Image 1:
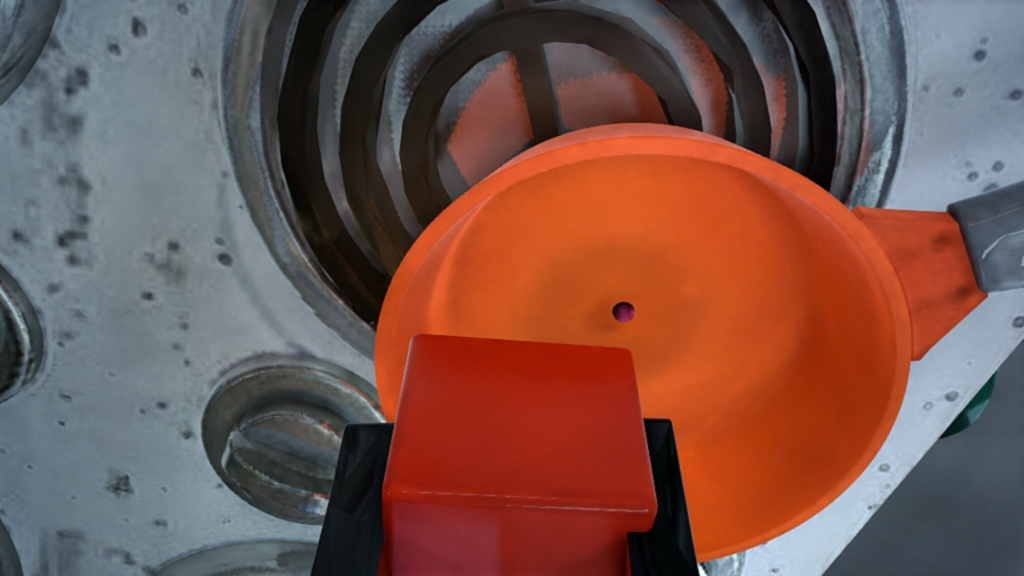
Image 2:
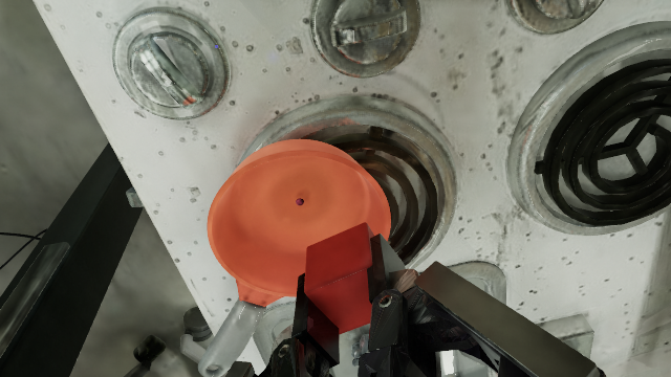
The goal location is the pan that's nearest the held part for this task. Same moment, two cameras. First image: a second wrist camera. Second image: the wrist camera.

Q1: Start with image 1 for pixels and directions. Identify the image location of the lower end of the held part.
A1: (514, 417)

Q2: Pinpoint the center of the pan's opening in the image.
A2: (635, 386)

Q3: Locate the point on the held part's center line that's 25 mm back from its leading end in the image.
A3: (511, 559)

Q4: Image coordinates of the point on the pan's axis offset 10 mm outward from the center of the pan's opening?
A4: (637, 423)

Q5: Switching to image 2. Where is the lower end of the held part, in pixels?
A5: (350, 256)

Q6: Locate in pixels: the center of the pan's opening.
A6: (300, 231)

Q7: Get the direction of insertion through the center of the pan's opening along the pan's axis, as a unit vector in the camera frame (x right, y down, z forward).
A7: [-0.11, -0.53, 0.84]

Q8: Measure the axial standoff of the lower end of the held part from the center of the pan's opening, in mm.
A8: 22.6 mm

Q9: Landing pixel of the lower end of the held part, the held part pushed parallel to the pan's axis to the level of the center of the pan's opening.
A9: (343, 226)

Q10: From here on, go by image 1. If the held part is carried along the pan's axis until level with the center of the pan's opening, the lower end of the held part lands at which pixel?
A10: (525, 332)

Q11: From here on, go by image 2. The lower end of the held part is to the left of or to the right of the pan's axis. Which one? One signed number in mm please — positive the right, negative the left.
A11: 21.6

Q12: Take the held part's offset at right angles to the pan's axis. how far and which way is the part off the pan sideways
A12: 21.6 mm right

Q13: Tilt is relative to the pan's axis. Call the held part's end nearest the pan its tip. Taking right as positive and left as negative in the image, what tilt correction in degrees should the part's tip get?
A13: -5°

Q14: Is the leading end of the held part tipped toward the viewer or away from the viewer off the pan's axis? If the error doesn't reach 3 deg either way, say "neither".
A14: neither

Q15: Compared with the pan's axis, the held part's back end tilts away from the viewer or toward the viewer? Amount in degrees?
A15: Toward, 1 deg

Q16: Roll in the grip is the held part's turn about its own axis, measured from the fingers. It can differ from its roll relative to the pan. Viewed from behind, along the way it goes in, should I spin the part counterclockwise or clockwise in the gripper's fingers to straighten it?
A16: counterclockwise

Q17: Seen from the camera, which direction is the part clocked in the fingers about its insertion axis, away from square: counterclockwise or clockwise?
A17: clockwise

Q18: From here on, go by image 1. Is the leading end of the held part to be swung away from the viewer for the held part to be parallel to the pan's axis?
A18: Yes

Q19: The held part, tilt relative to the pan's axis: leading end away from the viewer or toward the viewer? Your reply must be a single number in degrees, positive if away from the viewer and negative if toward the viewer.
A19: -3
